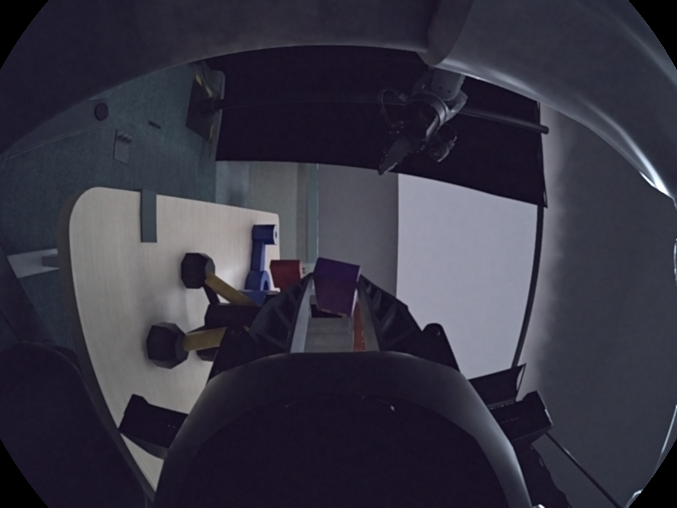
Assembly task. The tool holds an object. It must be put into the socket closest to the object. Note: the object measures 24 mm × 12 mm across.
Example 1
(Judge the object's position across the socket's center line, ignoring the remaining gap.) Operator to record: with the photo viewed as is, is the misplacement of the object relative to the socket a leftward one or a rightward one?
Rightward

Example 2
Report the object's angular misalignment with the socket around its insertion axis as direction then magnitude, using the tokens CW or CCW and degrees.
CW 14.8

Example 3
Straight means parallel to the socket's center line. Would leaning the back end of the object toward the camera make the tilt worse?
Yes

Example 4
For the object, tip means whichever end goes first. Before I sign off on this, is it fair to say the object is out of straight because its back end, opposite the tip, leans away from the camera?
No

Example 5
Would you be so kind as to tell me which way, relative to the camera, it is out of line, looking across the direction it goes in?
Toward the camera

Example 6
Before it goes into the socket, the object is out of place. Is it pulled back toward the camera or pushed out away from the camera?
Pulled back

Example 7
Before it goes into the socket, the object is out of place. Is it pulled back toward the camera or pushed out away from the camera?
Pulled back

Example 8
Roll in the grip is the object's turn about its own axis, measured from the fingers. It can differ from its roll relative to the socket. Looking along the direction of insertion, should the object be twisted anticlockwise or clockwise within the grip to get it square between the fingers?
anticlockwise
